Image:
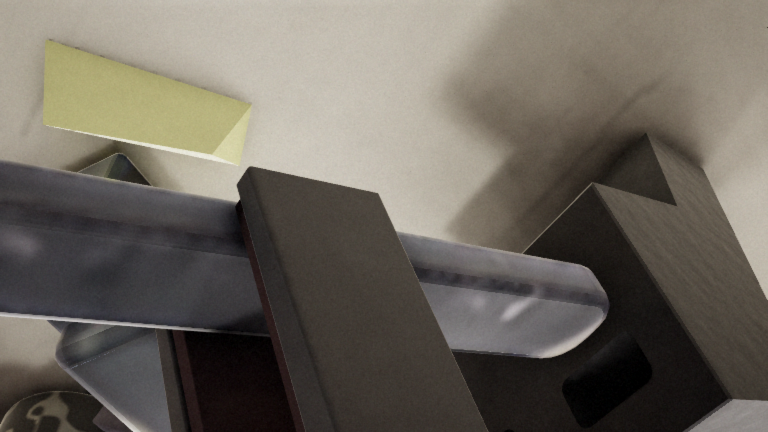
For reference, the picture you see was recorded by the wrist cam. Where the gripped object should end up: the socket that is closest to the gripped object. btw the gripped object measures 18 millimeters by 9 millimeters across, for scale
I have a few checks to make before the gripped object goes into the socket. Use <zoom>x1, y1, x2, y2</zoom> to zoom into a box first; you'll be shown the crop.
<zoom>370, 42, 760, 432</zoom>
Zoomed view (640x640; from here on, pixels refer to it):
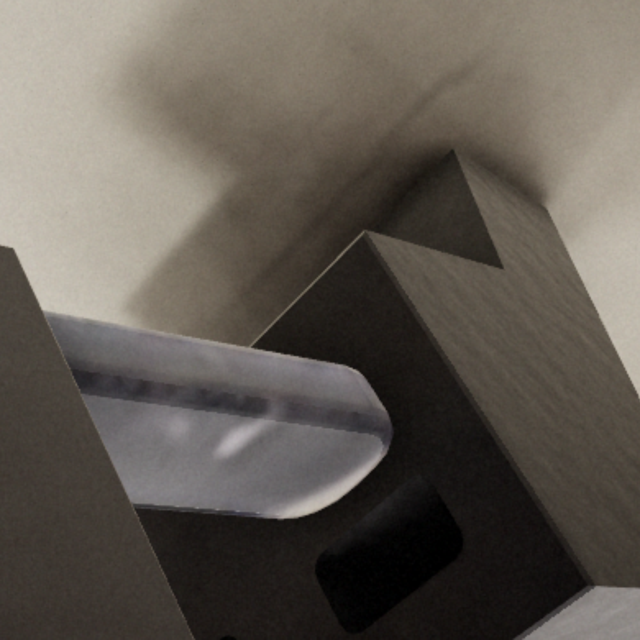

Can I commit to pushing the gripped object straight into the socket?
No. Twist the gripped object 2° clockwise, as seen from its tail end. Shift the gripped object 11 mm toward the bottom of the picture and 1 mm nearer to the camera. Then slide it straight in.
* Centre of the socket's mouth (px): [385, 555]
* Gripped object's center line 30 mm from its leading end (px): [154, 422]
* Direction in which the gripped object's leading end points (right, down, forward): [0.78, 0.15, 0.60]
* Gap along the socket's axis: 6 mm
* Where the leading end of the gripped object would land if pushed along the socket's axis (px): [385, 452]
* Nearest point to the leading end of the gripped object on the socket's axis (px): [351, 553]
